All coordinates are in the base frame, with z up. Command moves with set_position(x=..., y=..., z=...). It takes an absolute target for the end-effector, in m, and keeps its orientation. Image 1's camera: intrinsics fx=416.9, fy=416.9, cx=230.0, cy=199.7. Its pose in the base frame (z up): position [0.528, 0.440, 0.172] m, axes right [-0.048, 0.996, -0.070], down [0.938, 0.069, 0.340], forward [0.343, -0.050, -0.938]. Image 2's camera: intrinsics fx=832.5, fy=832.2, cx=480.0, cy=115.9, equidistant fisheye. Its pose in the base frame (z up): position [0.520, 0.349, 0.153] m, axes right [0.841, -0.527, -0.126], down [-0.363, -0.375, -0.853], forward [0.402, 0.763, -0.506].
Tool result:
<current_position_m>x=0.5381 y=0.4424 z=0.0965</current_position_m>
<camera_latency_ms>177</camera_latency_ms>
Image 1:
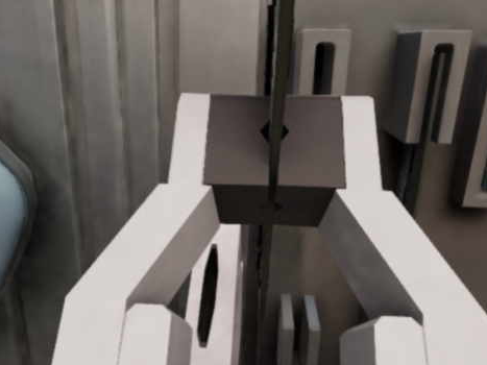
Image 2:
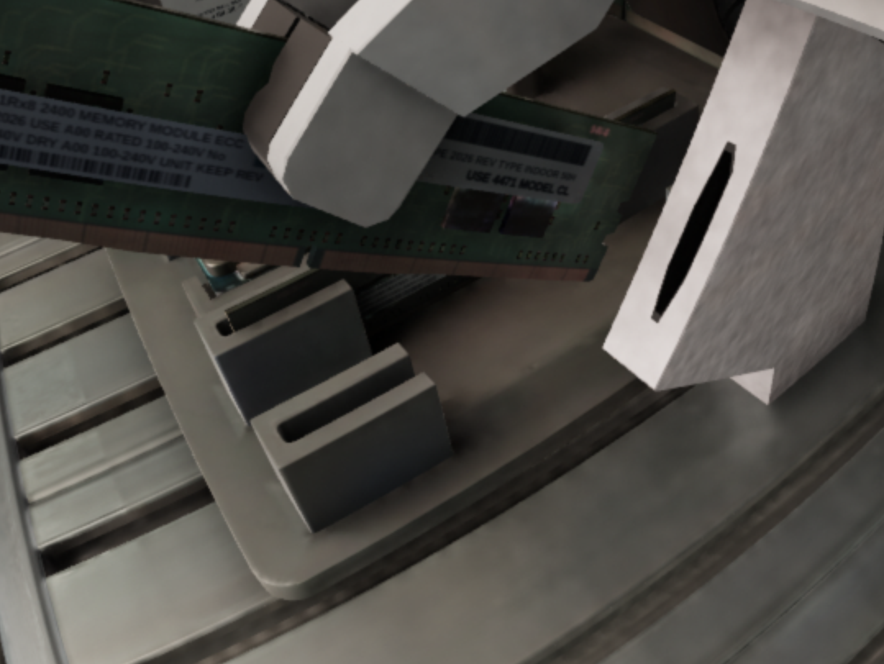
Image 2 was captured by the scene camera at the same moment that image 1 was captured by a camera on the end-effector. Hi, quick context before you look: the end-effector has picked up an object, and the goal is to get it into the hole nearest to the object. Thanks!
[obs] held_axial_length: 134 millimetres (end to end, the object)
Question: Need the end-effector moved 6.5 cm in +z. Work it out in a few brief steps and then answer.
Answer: Now at x=0.5381 y=0.4424 z=0.0965
Move by x=0.0000 y=0.0000 z=0.0650
x: 0.5381 + 0.0000 = 0.5381
y: 0.4424 + 0.0000 = 0.4424
z: 0.0965 + 0.0650 = 0.1615
Answer: set_position(x=0.5381, y=0.4424, z=0.1615)
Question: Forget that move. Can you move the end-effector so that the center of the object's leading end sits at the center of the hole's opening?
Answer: set_position(x=0.5408, y=0.4264, z=0.0981)
